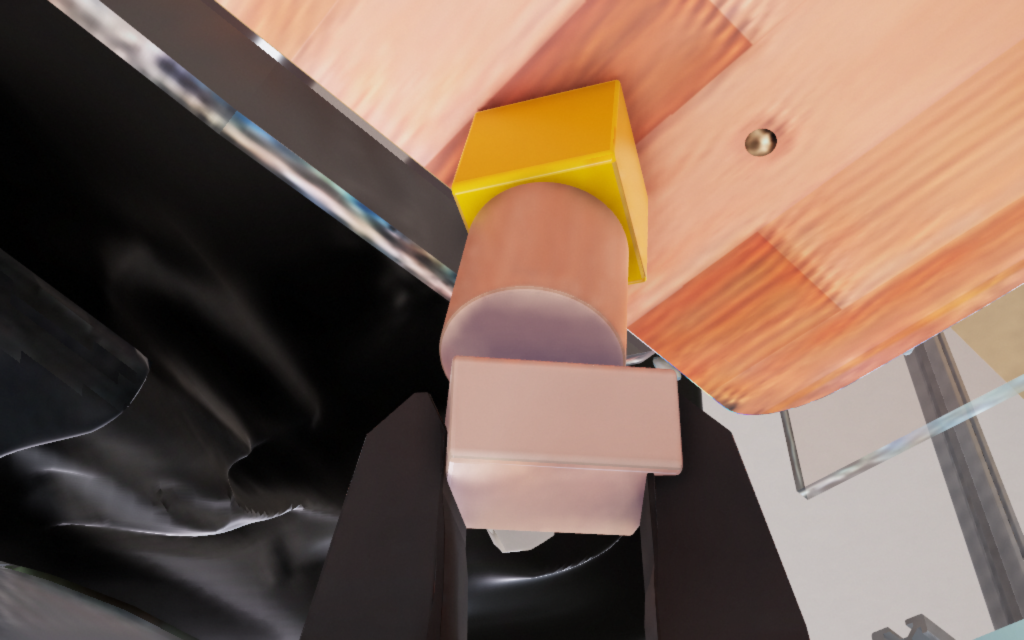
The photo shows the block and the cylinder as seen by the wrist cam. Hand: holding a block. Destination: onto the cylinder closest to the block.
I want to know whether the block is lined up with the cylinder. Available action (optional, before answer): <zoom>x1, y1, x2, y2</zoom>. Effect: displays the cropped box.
<zoom>310, 190, 710, 590</zoom>
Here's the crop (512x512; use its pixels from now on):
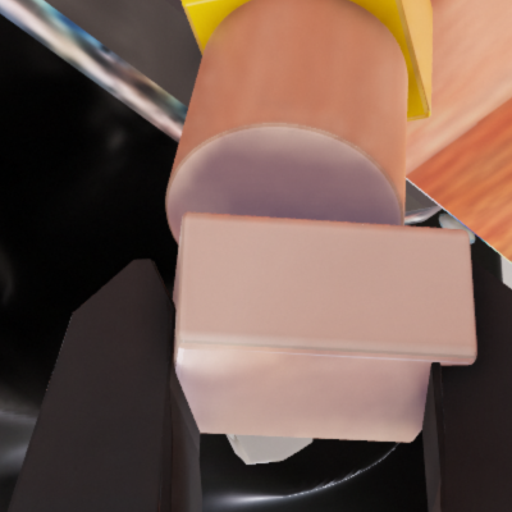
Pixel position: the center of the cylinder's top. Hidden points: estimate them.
(283, 220)
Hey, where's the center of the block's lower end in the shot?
(307, 275)
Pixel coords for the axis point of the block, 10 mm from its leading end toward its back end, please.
(307, 359)
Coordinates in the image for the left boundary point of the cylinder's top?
(163, 204)
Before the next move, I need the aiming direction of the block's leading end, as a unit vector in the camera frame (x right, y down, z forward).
[0.02, -0.87, 0.50]
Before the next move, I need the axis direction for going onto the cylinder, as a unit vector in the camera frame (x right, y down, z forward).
[0.11, -0.63, 0.77]
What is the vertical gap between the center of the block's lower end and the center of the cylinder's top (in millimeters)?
9.5 mm
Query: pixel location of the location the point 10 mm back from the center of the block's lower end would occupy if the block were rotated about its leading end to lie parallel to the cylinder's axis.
(299, 341)
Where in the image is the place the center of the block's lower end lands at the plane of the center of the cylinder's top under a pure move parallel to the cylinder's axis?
(313, 219)
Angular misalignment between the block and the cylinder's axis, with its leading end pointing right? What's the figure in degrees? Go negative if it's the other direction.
-7
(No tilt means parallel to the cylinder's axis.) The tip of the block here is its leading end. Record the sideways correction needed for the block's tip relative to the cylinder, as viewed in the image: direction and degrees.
Right, 7°
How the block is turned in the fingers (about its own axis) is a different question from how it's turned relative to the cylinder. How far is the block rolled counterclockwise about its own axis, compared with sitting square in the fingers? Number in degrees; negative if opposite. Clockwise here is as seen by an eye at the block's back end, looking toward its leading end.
-11
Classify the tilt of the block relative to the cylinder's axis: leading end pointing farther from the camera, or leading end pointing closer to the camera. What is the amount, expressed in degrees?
closer, 20 degrees
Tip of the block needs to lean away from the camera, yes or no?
Yes
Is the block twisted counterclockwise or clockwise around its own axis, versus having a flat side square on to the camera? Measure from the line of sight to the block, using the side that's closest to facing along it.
clockwise
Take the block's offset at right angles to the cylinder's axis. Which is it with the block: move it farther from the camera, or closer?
Move it farther from the camera, 0.7 mm.
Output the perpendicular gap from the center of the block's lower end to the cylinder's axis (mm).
3.7 mm
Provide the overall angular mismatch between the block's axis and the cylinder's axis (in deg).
21 degrees
